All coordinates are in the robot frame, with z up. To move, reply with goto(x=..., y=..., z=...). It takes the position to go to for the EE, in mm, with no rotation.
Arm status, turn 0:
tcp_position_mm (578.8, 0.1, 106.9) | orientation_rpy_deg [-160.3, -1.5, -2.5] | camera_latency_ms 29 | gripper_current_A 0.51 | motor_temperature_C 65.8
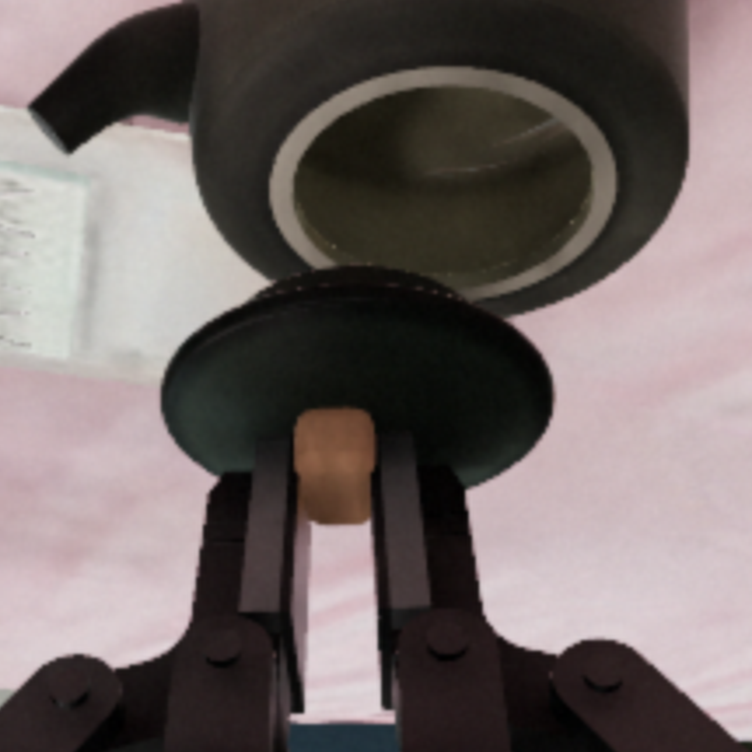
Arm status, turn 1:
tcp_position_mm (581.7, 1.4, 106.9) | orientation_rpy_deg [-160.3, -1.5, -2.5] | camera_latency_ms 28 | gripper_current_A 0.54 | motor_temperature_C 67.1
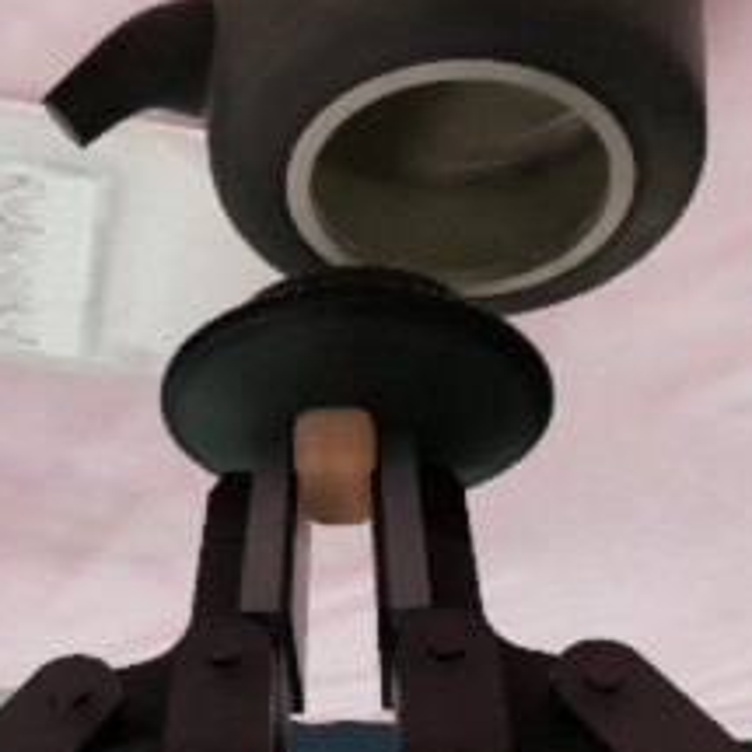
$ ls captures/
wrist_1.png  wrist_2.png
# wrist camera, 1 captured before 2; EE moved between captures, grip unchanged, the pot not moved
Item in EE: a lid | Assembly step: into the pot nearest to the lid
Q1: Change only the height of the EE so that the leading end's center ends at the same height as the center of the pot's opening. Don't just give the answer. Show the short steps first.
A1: Now at (581.7, 1.4, 106.9)
Move by (0.0, 0.0, -25.4)
x: 581.7 + 0.0 = 581.7
y: 1.4 + 0.0 = 1.4
z: 106.9 - 25.4 = 81.5
Answer: goto(x=581.7, y=1.4, z=81.5)
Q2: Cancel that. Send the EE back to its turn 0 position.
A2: goto(x=578.8, y=0.1, z=106.9)
